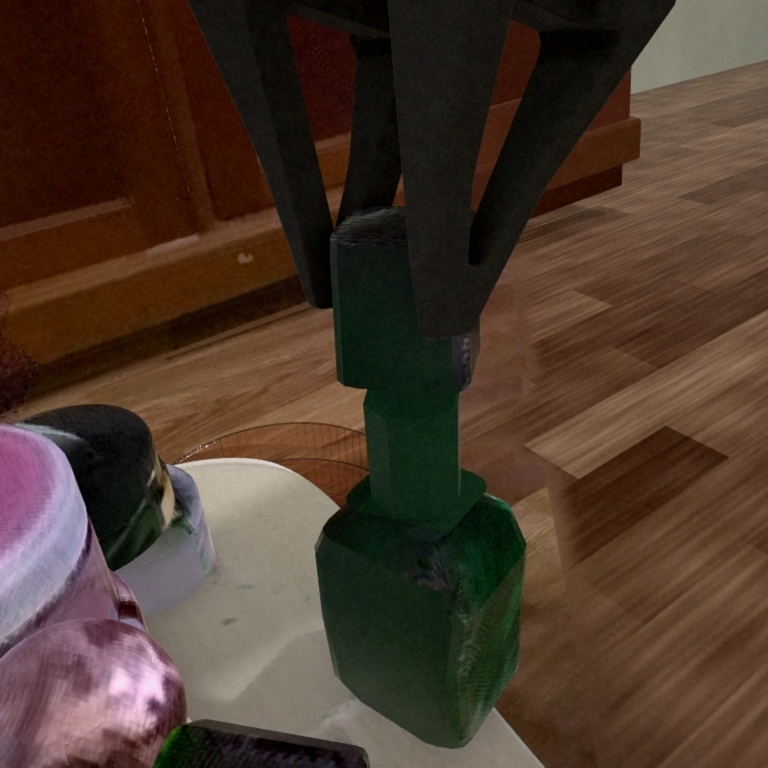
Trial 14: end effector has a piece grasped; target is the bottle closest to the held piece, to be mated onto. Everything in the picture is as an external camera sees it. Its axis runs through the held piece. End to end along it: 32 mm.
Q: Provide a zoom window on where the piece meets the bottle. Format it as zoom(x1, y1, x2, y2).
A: zoom(210, 200, 500, 490)
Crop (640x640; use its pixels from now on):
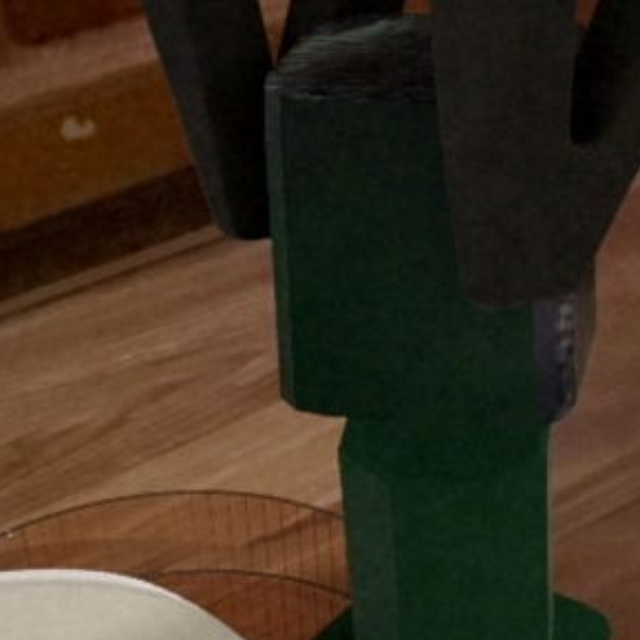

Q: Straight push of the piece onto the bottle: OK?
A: Yes. It's lined up and straight, so push it straight on.

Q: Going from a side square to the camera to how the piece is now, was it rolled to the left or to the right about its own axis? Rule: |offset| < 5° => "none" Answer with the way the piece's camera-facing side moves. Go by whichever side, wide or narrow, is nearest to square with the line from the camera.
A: Left

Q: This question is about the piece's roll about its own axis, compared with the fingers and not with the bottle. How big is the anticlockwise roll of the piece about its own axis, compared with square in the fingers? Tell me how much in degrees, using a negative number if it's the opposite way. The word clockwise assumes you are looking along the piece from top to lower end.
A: 27
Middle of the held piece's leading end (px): [442, 352]
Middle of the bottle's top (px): [445, 428]
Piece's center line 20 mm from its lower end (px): [435, 174]
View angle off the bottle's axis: 58°
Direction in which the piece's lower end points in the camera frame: [0.06, 0.86, 0.51]
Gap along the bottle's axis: 9.4 mm
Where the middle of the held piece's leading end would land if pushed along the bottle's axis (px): [446, 428]
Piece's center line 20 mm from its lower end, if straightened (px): [434, 175]
